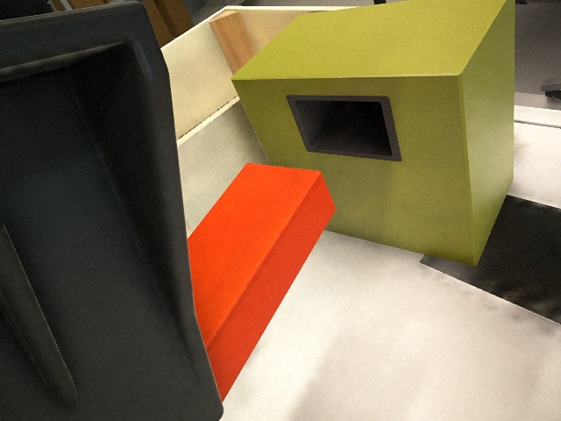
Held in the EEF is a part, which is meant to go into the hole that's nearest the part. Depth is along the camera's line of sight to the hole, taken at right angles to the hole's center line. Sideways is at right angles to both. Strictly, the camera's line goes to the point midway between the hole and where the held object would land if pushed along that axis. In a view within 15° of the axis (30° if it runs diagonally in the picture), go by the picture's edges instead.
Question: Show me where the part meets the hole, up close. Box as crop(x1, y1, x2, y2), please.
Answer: crop(140, 10, 450, 320)
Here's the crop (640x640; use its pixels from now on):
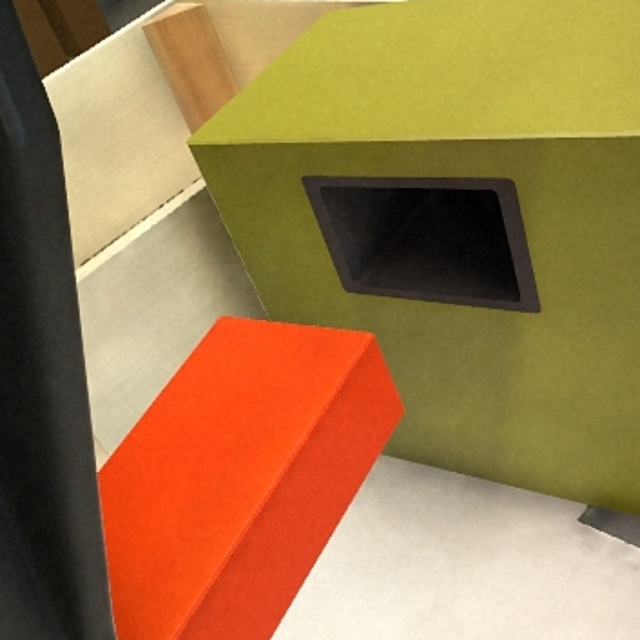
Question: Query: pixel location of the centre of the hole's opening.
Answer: x=417, y=243
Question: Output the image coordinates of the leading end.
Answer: x=311, y=360
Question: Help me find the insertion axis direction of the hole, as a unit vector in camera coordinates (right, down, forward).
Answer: [0.54, -0.70, 0.48]
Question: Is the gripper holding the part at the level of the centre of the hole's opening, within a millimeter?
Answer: No
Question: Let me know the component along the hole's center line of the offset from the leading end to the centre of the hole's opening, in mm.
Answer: 30.8 mm
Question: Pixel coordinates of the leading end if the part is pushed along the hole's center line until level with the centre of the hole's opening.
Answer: x=410, y=235
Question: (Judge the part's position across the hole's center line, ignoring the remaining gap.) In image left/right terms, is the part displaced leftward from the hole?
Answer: Yes
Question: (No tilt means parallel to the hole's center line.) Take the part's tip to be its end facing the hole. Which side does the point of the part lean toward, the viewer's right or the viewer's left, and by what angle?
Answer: The viewer's left, 3.3°
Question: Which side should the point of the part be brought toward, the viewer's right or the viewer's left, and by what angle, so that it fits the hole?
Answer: The viewer's right, 3.3°
